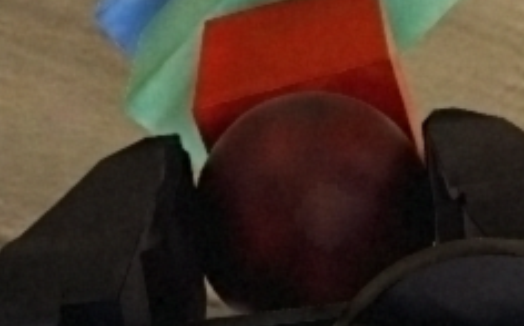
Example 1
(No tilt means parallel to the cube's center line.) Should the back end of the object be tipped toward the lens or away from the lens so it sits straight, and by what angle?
Toward the lens, 5°
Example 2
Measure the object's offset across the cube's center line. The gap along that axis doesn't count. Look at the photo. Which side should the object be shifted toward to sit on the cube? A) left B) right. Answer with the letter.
B
